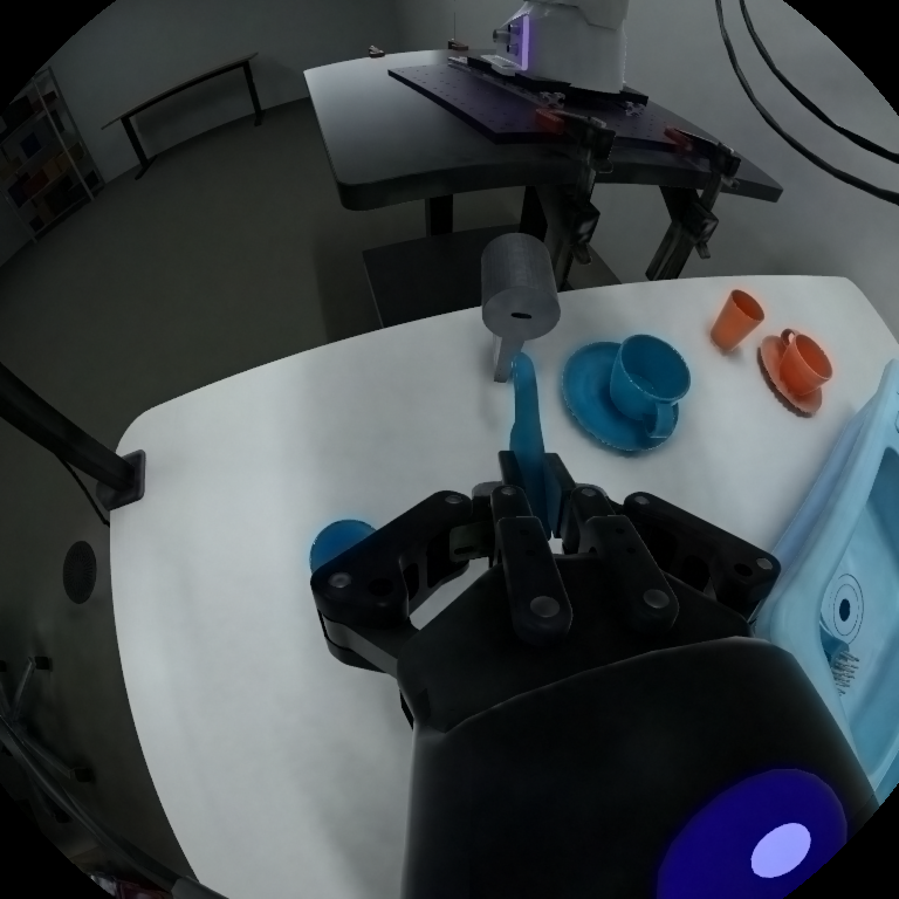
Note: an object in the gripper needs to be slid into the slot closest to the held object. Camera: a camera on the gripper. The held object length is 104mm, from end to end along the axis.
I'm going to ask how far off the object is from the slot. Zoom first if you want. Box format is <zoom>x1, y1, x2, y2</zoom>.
<zoom>410, 260, 600, 450</zoom>
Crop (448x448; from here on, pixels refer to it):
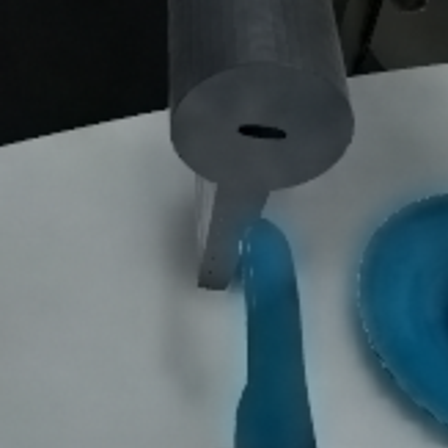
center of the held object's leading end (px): (262, 221)
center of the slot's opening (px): (262, 132)
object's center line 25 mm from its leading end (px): (270, 303)
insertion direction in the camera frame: [0.05, -0.91, 0.41]
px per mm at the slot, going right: 3.9
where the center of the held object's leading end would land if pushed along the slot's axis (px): (254, 118)
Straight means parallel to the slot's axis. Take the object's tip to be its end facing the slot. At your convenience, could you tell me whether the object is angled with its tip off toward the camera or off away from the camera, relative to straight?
Away
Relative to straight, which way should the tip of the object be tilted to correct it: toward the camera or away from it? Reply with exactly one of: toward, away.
toward
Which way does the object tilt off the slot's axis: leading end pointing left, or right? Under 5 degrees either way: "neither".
neither
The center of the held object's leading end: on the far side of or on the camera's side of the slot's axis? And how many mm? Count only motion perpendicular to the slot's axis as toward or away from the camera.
5 mm to the camera's side
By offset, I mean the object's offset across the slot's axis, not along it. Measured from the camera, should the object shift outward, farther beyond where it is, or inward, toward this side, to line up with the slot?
Outward
